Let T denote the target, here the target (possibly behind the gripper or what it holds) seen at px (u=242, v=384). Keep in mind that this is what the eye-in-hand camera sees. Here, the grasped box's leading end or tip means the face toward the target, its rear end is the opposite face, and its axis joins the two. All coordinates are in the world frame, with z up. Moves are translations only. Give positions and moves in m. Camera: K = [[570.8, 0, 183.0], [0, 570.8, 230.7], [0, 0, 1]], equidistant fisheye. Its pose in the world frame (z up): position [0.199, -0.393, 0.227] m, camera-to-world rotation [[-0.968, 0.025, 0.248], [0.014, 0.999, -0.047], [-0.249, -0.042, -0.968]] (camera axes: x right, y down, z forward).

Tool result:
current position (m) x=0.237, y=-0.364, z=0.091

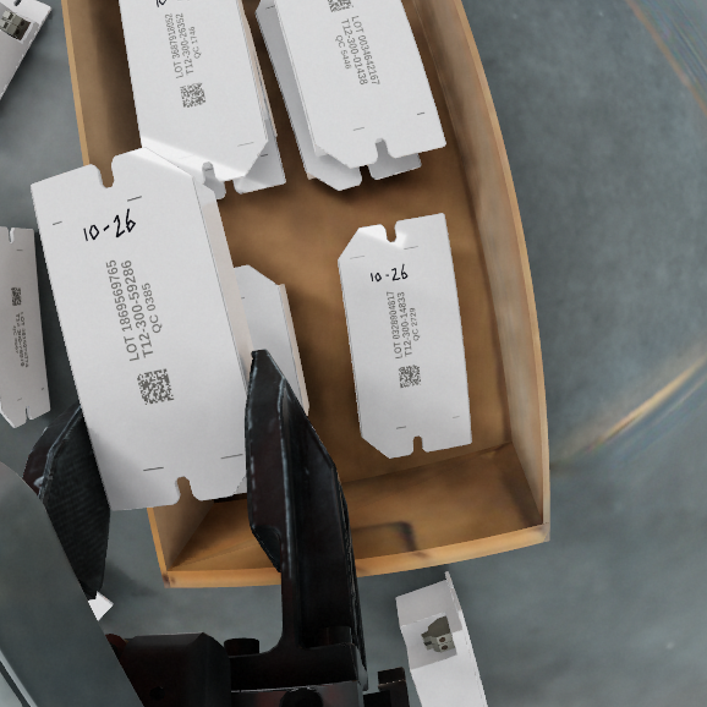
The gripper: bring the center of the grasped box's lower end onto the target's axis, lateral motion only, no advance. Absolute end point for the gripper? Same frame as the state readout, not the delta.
x=0.226, y=-0.336, z=0.091
